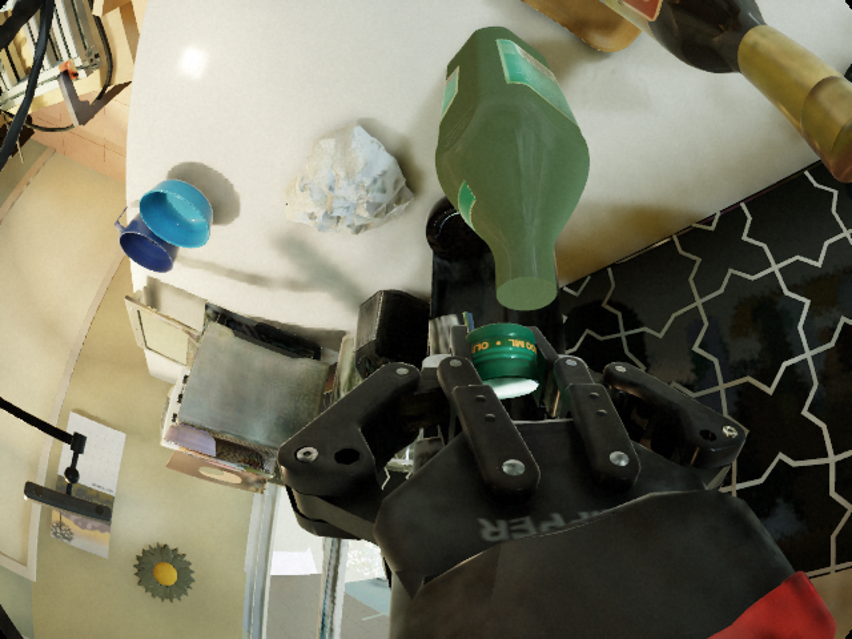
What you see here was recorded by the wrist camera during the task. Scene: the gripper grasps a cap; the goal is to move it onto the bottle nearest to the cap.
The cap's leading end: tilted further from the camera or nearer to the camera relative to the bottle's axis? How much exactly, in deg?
Nearer, 2°
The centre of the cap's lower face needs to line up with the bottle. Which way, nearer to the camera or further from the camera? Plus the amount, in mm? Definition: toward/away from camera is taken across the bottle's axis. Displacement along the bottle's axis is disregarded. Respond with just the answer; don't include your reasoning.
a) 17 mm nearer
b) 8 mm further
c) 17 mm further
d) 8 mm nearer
a
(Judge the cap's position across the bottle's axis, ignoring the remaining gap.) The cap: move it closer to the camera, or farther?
Closer
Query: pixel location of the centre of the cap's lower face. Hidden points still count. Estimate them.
(499, 338)
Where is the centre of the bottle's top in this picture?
(526, 294)
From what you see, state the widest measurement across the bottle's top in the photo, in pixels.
61 px
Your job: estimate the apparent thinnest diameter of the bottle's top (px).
34 px
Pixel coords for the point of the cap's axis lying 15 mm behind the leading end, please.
(501, 370)
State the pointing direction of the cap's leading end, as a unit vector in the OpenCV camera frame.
[0.02, -0.88, 0.47]
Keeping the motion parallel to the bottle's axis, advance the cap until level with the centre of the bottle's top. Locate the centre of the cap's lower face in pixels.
(499, 316)
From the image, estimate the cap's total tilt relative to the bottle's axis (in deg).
4°
